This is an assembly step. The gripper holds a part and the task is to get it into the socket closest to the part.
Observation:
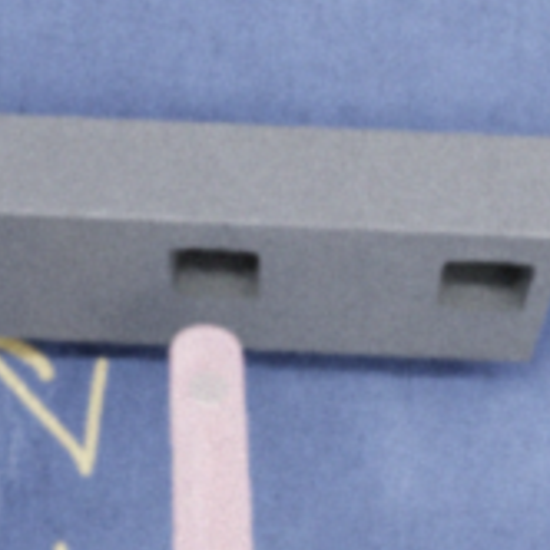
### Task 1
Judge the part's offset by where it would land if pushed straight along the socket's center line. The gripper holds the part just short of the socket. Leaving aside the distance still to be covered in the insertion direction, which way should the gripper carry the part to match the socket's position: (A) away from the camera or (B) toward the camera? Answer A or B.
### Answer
A

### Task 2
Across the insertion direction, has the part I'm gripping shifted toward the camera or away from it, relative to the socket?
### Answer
It has shifted toward the camera.

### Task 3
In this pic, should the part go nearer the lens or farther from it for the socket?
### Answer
Farther

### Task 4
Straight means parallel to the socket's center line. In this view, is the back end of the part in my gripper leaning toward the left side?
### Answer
No

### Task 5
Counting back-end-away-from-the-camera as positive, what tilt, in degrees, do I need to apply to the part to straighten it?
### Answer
8.5 degrees
